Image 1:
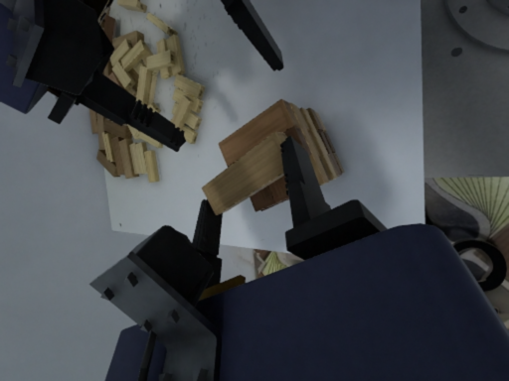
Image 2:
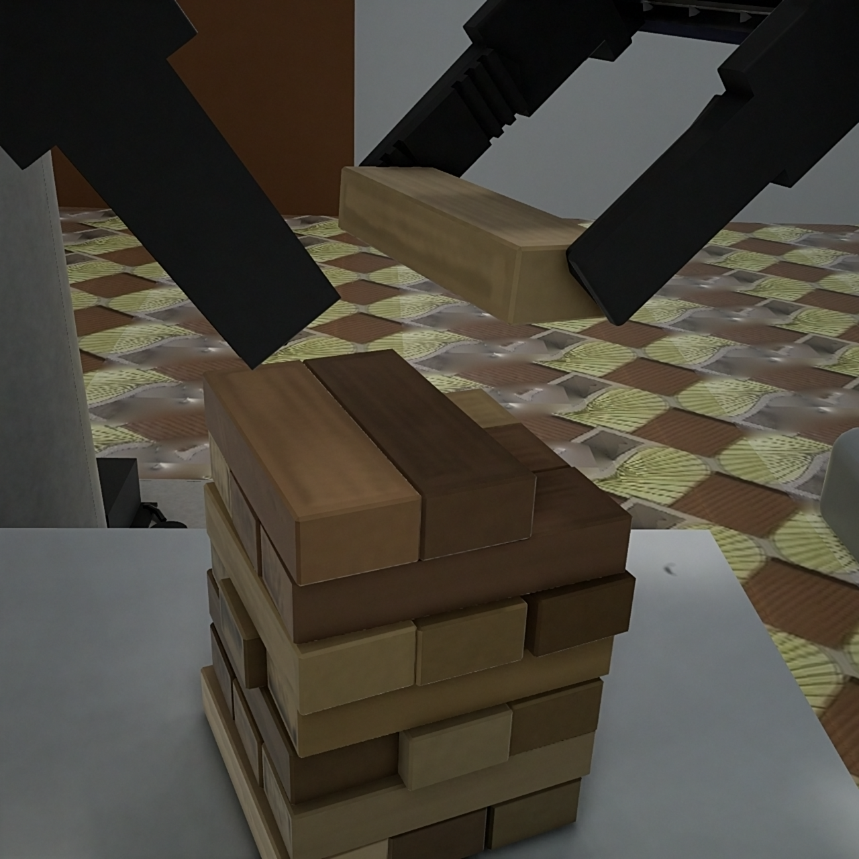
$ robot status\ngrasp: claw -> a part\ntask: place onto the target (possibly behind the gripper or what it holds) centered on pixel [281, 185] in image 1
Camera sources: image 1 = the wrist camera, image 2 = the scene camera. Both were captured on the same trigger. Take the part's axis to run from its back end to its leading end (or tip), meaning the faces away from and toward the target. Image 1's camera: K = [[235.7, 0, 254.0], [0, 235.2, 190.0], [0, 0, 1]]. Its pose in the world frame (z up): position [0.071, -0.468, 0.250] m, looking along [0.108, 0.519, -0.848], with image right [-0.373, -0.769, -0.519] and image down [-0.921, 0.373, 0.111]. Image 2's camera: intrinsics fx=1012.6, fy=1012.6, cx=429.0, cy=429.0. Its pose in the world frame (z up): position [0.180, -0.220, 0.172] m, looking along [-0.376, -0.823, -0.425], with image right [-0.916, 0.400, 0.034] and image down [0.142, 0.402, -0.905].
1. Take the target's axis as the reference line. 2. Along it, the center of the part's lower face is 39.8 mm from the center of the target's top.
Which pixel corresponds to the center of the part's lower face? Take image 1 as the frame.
(252, 175)
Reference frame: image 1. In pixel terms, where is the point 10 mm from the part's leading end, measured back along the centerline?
(244, 177)
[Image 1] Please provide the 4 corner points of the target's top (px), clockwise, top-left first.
(264, 178), (287, 166), (299, 193), (275, 203)
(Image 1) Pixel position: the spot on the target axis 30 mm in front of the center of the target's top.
(263, 189)
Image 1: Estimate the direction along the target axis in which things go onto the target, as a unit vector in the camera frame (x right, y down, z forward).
[0.52, -0.11, 0.85]
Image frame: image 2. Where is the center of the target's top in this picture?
(500, 450)
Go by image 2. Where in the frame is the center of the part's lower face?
(461, 268)
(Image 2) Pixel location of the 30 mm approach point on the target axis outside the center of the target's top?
(509, 315)
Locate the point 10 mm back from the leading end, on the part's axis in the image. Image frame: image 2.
(466, 216)
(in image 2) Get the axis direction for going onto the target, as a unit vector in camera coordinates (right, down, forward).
[-0.03, 0.90, 0.42]
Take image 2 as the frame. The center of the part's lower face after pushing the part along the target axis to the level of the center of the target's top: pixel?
(452, 453)
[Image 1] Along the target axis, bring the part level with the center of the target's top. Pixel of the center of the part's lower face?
(278, 172)
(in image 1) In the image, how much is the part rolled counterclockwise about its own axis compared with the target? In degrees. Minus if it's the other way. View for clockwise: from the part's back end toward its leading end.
+6
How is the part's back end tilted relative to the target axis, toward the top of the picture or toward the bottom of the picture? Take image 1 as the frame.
Down
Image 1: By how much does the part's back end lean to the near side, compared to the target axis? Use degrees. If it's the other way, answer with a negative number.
+1
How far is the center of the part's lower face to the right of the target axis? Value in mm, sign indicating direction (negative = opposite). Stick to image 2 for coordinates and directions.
-10
